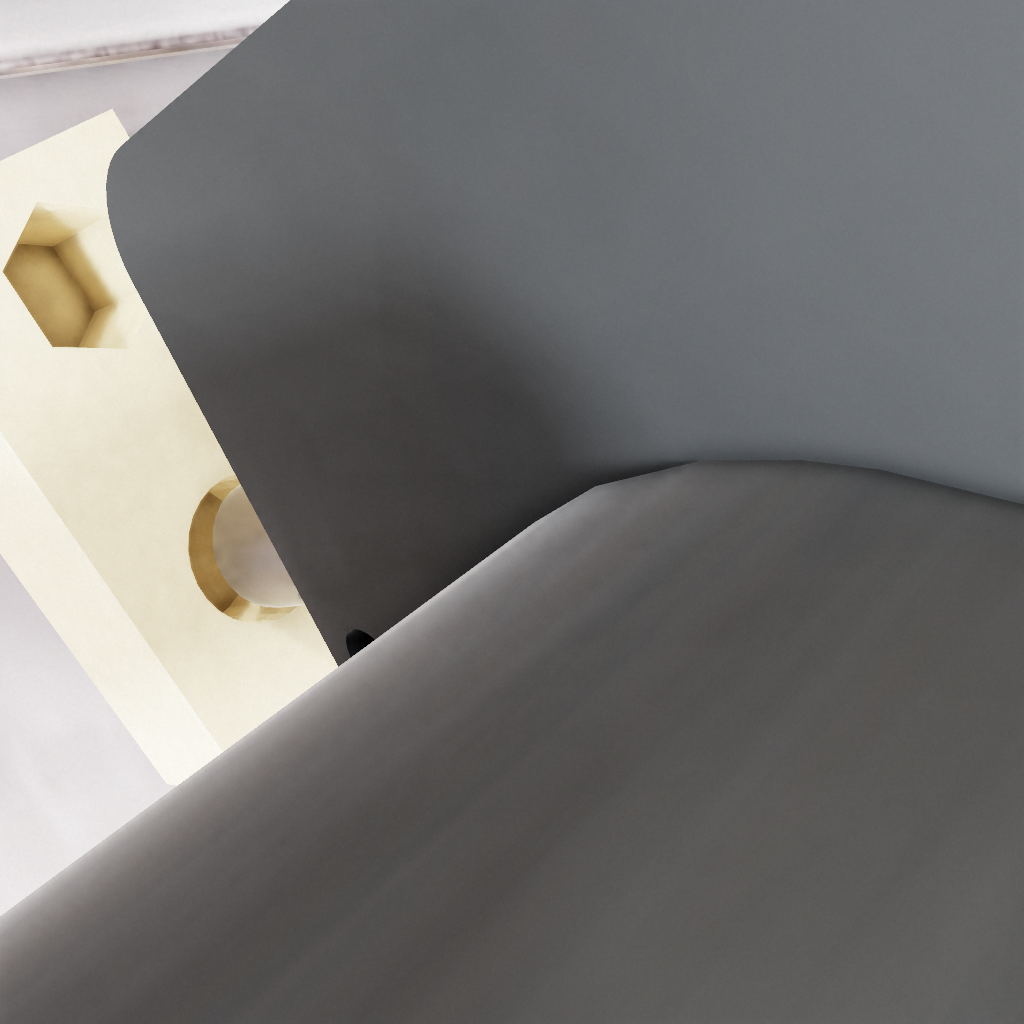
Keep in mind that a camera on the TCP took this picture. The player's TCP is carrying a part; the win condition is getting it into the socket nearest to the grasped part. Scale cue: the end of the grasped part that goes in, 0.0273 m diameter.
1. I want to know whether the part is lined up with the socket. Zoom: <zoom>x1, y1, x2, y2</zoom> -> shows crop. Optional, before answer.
<zoom>130, 430, 380, 680</zoom>
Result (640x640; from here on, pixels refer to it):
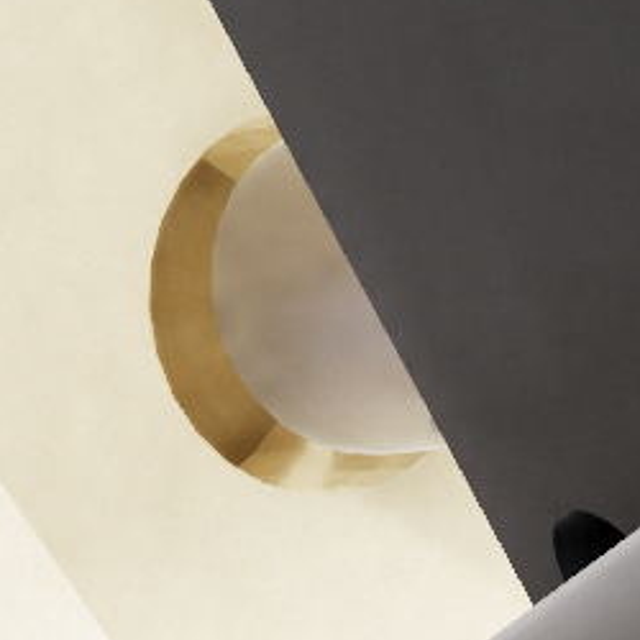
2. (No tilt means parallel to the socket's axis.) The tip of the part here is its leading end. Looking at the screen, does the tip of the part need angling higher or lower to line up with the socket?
Higher
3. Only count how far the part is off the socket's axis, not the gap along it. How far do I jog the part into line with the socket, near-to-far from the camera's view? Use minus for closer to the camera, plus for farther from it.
-1.7 mm
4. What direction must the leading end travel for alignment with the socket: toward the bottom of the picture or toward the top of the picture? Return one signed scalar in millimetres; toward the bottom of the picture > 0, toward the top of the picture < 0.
0.6
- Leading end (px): (352, 288)
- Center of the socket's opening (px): (324, 299)
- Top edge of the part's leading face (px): (327, 123)
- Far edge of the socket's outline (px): (484, 279)
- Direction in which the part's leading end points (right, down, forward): [-0.67, 0.14, 0.73]
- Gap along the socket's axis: 1.5 mm
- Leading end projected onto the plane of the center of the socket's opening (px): (342, 290)
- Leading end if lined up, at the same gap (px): (335, 298)
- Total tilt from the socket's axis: 3°
